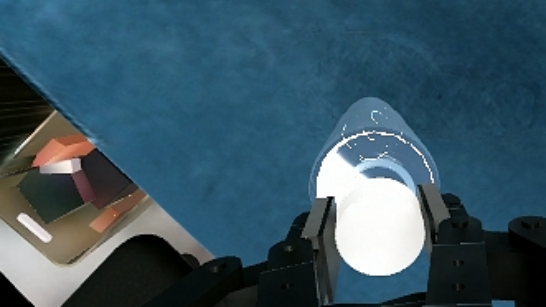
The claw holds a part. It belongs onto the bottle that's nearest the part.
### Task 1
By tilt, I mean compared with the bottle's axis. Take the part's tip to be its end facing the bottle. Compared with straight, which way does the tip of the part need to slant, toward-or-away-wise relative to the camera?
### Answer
Away from the camera

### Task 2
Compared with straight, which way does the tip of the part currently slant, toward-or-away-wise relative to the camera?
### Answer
Toward the camera

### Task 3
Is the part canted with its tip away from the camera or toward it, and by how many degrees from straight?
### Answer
Tip toward the camera, 7°

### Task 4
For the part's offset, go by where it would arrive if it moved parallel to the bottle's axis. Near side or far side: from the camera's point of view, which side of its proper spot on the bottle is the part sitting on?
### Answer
Far side

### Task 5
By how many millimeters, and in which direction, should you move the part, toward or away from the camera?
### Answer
3.3 mm toward the camera

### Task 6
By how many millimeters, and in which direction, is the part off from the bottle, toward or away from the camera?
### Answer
3.3 mm away from the camera
